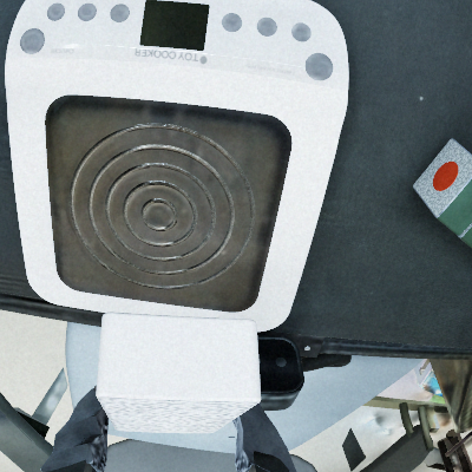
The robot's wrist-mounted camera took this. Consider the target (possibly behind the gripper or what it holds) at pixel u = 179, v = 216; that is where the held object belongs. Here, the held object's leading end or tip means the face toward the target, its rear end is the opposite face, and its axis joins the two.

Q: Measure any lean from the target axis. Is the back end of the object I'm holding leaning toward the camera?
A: No.
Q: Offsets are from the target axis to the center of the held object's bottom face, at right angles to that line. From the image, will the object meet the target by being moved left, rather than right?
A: Yes
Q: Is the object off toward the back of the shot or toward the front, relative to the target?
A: Toward the front
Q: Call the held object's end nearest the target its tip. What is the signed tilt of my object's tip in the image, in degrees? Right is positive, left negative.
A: -9°
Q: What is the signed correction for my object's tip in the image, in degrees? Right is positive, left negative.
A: 9°
